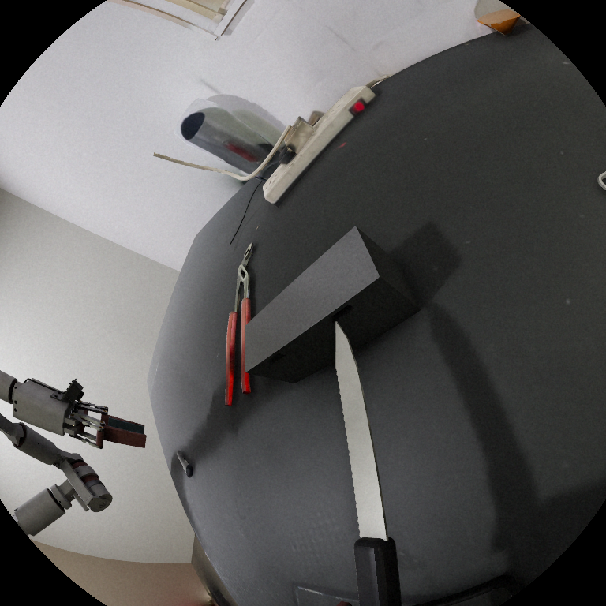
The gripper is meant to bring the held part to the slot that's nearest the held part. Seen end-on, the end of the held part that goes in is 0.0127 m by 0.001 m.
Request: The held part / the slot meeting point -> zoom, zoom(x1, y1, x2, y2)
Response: zoom(250, 270, 400, 420)
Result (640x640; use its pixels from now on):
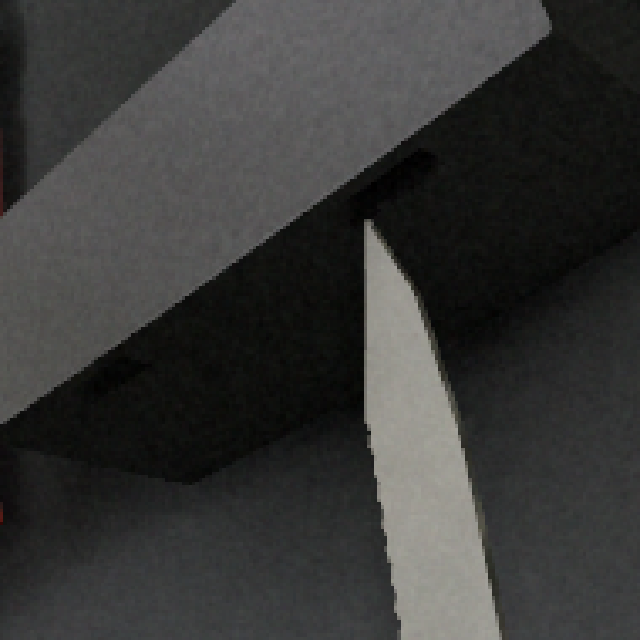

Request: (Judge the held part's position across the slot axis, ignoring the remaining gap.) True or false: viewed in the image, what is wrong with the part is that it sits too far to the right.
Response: False

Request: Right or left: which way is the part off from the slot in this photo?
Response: It's off to the left.

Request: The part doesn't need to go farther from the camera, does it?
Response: Yes, it does.

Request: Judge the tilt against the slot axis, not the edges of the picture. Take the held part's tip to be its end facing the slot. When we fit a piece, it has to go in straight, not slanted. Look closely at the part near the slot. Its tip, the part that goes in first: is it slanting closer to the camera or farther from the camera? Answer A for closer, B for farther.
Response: B

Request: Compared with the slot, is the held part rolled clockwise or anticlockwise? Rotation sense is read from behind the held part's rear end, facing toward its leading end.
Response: anticlockwise

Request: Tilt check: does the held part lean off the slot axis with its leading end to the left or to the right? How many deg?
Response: right, 1°
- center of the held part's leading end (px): [368, 219]
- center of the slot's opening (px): [385, 191]
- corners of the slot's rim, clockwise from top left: [322, 217], [420, 147], [450, 163], [352, 231]
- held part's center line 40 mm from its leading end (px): [425, 512]
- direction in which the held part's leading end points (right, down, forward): [-0.08, -0.74, 0.67]
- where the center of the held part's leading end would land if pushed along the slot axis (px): [359, 181]
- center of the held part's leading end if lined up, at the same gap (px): [395, 229]
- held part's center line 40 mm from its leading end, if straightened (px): [436, 517]
